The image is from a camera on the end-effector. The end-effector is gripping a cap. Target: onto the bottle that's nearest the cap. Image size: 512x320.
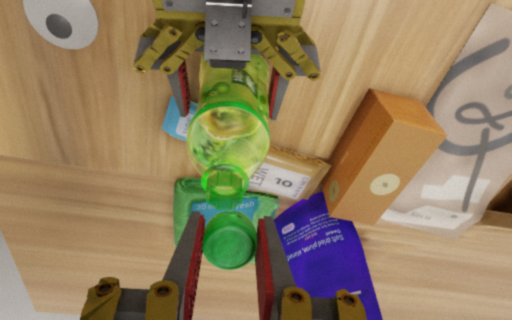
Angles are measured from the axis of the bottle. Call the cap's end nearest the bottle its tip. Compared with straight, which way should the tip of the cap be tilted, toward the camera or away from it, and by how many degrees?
Toward the camera, 20°
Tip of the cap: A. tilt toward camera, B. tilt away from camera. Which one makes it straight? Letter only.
A
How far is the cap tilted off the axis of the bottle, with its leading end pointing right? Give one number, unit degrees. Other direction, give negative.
0
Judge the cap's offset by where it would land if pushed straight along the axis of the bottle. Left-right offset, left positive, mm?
-5 mm
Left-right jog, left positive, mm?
5 mm
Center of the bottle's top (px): (224, 197)
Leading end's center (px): (230, 231)
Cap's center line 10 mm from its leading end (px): (229, 241)
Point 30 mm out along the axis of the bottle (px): (221, 236)
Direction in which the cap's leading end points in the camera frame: [-0.06, -0.34, 0.94]
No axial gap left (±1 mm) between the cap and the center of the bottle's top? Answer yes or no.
No
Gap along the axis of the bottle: 26 mm
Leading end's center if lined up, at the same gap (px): (221, 230)
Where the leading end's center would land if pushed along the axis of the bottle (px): (231, 198)
